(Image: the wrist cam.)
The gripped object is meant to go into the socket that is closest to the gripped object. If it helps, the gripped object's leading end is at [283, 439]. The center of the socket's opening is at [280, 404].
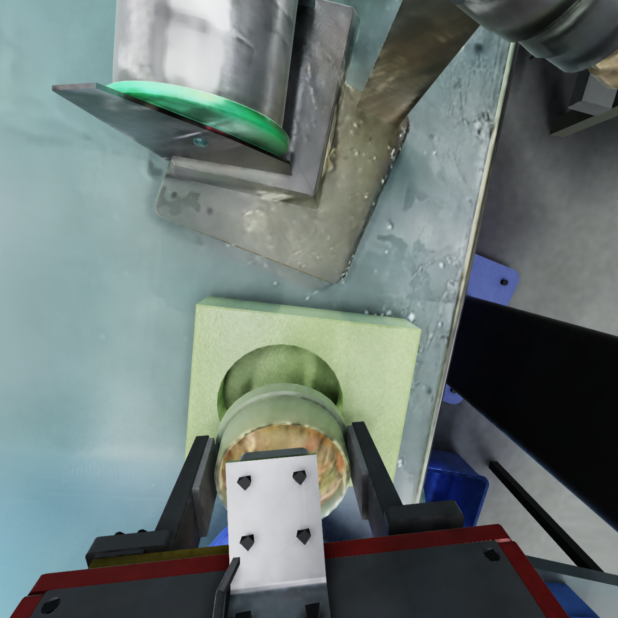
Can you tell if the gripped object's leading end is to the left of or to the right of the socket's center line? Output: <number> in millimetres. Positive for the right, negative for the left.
+2.2

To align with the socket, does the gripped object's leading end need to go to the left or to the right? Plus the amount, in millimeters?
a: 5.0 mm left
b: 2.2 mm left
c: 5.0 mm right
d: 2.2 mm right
b

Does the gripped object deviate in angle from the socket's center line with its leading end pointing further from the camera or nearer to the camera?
Nearer

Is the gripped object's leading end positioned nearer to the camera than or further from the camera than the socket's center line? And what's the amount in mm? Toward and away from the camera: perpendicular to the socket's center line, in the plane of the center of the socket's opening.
16.5 mm further

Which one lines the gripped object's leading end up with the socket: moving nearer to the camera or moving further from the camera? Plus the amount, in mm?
16.5 mm nearer

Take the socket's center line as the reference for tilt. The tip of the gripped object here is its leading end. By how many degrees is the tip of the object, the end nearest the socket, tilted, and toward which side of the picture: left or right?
2° to the left

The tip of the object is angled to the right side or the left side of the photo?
It is angled to the left side.

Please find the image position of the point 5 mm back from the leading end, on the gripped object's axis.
[283, 444]

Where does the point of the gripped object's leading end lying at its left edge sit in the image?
[217, 439]

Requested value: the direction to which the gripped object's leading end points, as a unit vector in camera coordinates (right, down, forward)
[-0.08, -0.30, 0.95]

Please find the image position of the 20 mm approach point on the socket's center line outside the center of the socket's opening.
[279, 421]

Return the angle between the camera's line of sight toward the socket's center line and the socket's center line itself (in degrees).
25

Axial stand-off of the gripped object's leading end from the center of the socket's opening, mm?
9.6 mm

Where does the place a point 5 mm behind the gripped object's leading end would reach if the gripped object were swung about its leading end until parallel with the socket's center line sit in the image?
[282, 443]

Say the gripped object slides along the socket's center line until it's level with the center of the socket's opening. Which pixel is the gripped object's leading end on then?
[283, 430]
